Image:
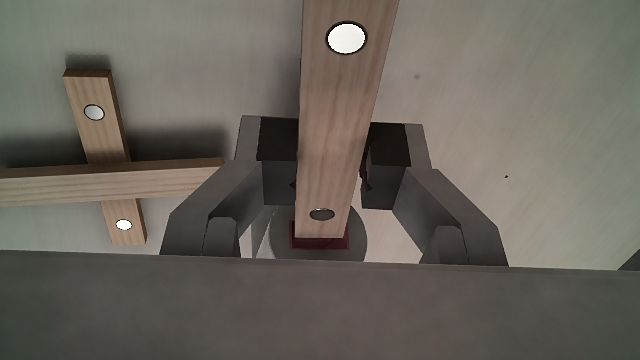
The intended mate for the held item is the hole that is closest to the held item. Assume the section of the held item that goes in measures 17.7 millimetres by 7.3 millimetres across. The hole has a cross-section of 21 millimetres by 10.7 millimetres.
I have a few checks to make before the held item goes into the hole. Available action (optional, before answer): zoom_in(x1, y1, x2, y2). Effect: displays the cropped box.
zoom_in(260, 100, 430, 270)
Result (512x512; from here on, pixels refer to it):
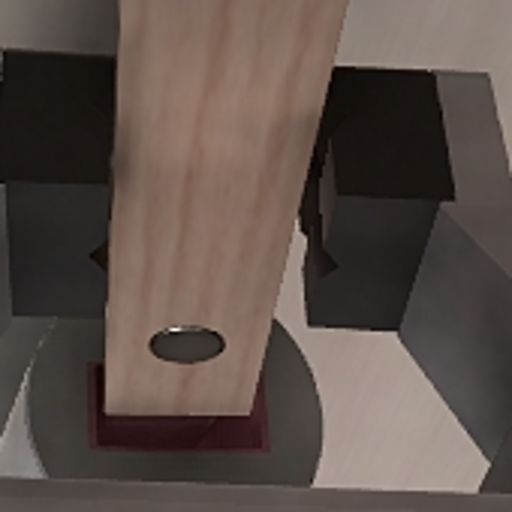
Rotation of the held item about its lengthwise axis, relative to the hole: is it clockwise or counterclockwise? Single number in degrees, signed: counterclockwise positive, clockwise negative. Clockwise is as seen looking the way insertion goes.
-4
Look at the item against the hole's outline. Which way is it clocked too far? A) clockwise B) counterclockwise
A
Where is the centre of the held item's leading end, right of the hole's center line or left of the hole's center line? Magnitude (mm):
1.6 mm left
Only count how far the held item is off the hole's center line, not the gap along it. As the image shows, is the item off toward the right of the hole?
No
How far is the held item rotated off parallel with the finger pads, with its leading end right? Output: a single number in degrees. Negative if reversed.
0
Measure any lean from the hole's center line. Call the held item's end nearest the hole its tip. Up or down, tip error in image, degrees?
Down 6°
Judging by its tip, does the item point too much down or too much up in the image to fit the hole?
down
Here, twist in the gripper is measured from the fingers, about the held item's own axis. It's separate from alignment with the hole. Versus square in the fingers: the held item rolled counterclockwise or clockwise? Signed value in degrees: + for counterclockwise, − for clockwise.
+1
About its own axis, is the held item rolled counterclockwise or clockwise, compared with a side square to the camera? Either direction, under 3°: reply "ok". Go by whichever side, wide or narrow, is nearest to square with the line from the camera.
Counterclockwise
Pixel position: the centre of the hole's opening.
(178, 407)
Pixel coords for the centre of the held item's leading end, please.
(176, 389)
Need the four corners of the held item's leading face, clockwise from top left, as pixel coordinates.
(104, 361), (247, 363), (250, 416), (104, 415)
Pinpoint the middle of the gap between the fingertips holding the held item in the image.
(211, 100)
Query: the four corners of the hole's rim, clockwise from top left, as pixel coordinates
(94, 365), (255, 370), (262, 450), (97, 447)
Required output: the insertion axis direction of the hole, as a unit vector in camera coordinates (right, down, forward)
[-0.24, 0.45, 0.86]
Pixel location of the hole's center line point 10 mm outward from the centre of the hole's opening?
(198, 379)
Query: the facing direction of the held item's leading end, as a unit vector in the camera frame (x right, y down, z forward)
[-0.06, 0.55, 0.83]
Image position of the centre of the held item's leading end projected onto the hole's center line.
(190, 391)
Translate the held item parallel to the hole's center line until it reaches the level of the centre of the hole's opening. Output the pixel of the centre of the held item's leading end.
(165, 405)
